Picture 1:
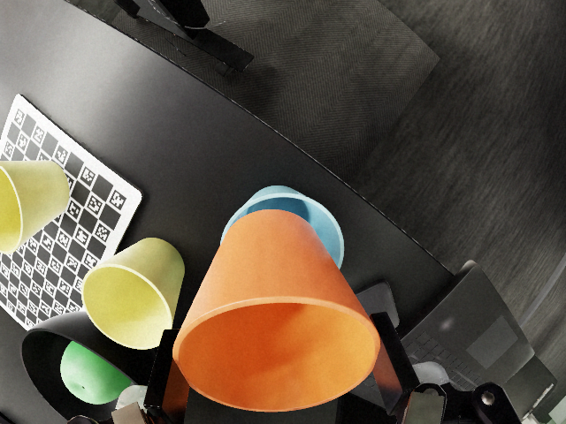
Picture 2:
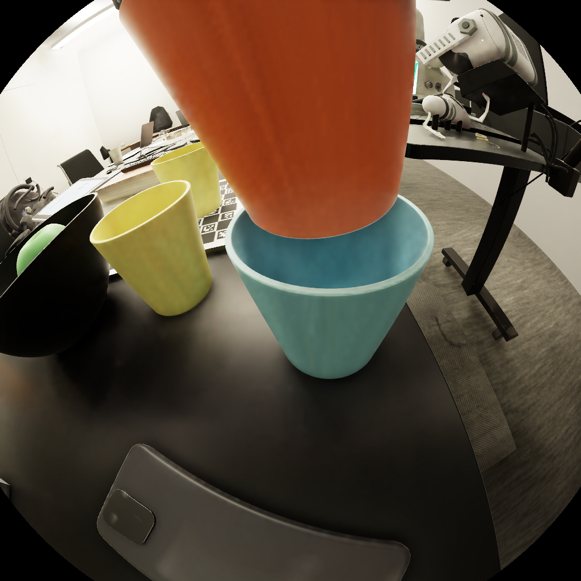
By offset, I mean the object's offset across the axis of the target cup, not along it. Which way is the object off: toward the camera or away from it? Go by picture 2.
Away from the camera, 8.4 mm.
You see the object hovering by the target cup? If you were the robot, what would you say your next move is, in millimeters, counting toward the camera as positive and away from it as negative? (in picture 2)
+8.4 mm
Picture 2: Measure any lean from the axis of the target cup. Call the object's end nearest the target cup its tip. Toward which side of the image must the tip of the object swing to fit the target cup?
Left
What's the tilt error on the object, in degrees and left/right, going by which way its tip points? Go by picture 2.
6° right
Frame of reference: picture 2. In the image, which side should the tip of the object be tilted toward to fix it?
Left
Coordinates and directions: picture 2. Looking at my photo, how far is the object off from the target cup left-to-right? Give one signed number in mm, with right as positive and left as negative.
-2.6 mm
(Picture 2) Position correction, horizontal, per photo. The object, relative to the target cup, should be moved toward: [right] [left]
Right
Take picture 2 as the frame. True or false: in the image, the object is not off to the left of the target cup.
False
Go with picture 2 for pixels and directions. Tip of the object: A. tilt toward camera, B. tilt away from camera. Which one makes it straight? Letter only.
A
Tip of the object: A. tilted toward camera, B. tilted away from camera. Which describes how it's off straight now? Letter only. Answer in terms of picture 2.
B
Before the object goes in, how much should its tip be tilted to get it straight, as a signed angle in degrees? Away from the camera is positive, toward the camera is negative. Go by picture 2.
-8°
